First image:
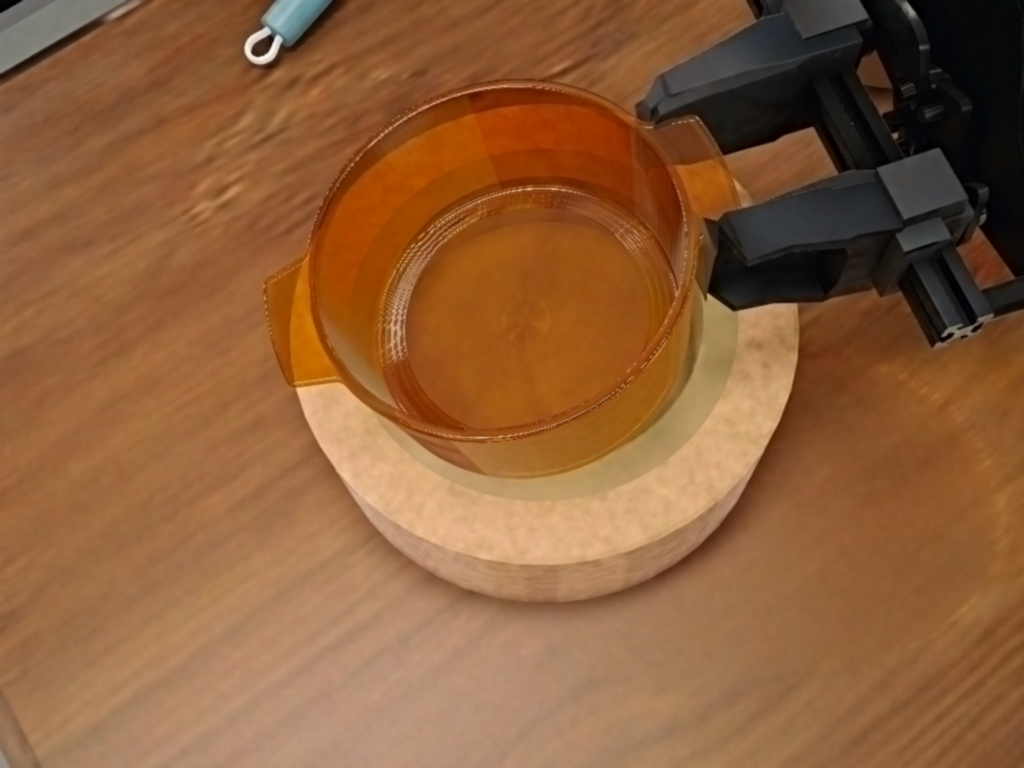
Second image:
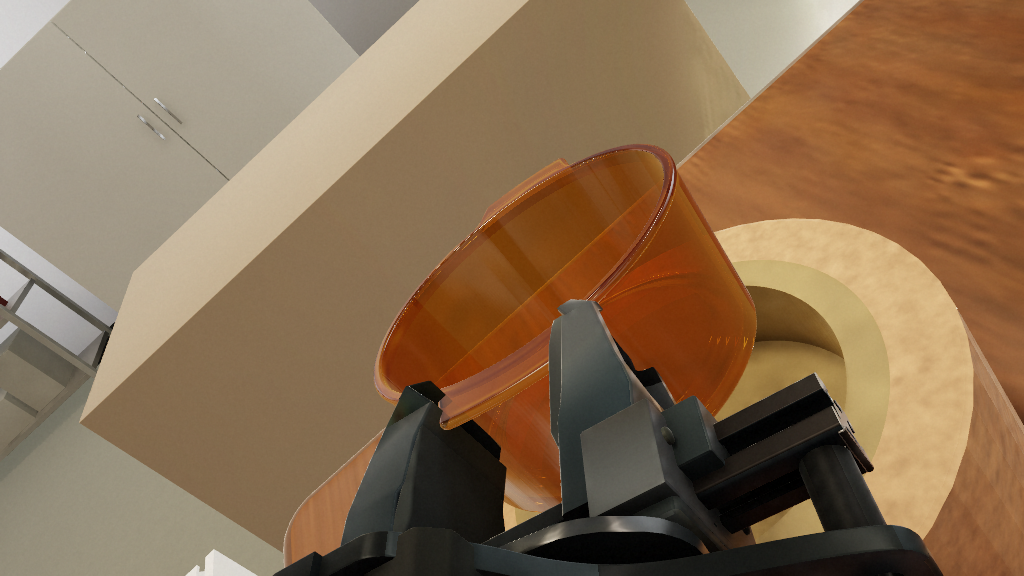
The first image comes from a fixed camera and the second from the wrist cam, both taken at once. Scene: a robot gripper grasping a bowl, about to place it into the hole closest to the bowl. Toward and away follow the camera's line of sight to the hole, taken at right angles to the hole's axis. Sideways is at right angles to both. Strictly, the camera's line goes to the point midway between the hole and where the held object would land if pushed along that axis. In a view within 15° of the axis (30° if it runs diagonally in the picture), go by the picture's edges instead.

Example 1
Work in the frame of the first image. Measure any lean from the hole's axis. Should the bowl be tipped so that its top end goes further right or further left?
right
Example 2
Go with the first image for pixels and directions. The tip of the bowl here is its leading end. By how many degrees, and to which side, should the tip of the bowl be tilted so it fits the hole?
8° to the left
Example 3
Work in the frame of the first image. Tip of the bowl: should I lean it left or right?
Left.
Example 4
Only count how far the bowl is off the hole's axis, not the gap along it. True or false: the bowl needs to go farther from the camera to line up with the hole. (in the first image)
True
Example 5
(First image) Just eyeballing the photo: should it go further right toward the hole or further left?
It should go further right.
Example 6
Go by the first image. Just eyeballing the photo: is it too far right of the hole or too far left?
It's too far left.
